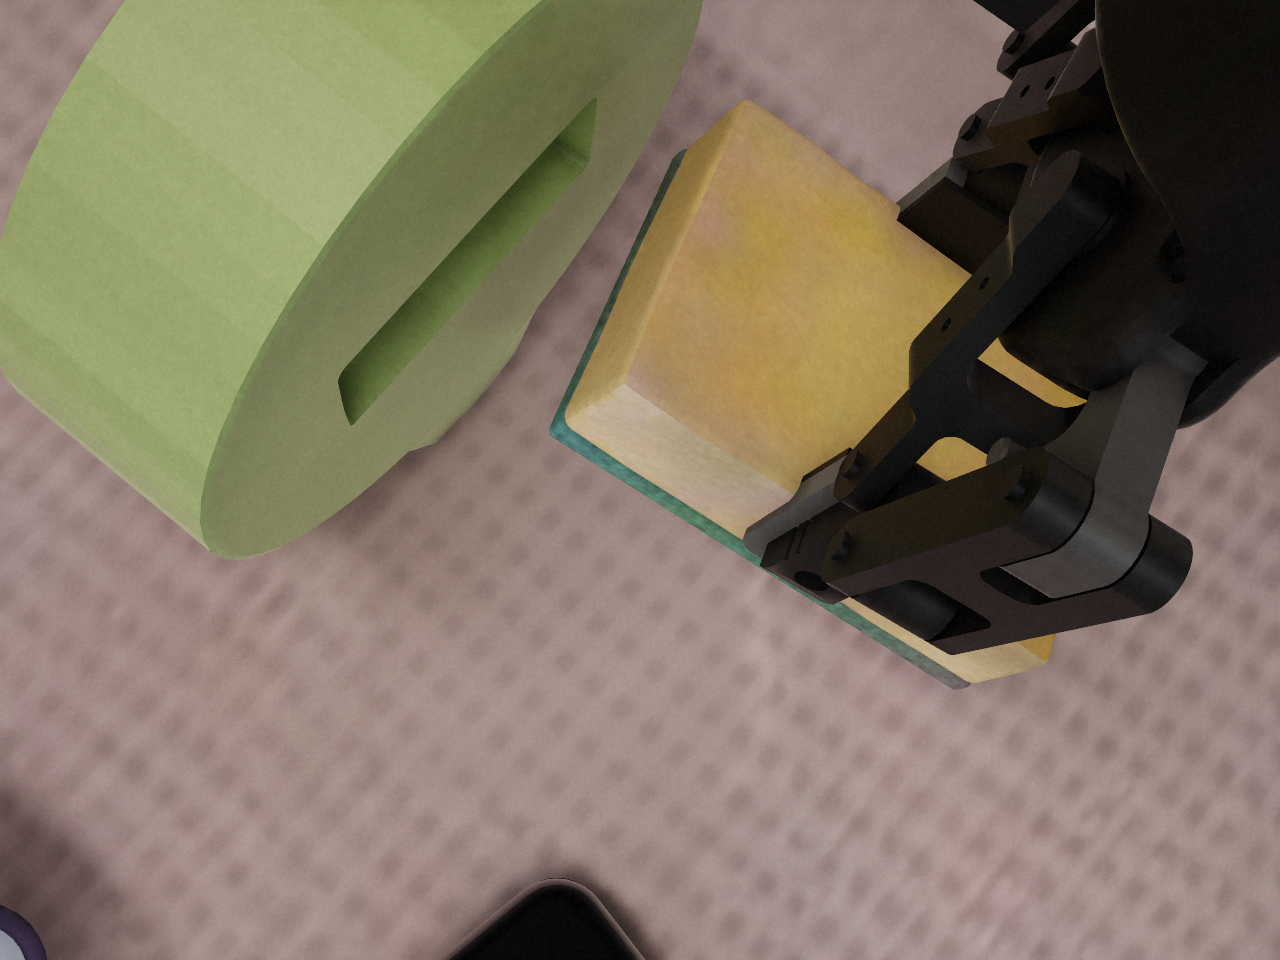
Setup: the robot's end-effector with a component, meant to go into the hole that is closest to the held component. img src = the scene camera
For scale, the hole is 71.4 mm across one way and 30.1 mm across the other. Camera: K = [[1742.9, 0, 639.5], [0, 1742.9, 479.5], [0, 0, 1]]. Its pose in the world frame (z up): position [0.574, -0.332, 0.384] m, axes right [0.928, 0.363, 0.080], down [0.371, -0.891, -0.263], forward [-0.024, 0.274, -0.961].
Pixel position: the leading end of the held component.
(645,258)
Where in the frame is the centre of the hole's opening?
(471,262)
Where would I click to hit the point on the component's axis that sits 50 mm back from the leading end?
(854,400)
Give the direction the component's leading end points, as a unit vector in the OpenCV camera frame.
[-0.81, -0.51, -0.30]
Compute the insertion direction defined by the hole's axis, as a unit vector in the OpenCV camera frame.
[-0.78, -0.62, 0.10]
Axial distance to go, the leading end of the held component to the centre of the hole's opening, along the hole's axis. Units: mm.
24.1 mm
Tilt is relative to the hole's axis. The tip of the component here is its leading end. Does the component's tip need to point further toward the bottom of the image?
No
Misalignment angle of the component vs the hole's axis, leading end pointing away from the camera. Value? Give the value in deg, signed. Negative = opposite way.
-24
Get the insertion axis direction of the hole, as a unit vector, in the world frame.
[-0.95, 0.30, 0.00]
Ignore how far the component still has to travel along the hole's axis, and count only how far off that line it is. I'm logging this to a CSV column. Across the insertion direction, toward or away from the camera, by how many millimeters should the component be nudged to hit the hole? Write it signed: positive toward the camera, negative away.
5.6
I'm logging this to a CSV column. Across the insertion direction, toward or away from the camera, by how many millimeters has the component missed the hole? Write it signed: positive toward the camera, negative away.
-5.6
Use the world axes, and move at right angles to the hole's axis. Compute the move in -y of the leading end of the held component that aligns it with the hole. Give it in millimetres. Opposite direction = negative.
20.1
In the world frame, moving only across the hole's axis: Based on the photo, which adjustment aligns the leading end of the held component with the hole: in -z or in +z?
-z
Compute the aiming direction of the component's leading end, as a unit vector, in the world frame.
[-0.93, 0.08, 0.36]
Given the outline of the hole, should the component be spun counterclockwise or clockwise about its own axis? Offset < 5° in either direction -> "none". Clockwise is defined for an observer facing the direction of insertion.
counterclockwise
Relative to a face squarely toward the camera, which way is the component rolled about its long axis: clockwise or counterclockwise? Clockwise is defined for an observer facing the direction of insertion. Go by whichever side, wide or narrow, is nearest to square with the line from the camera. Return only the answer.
clockwise
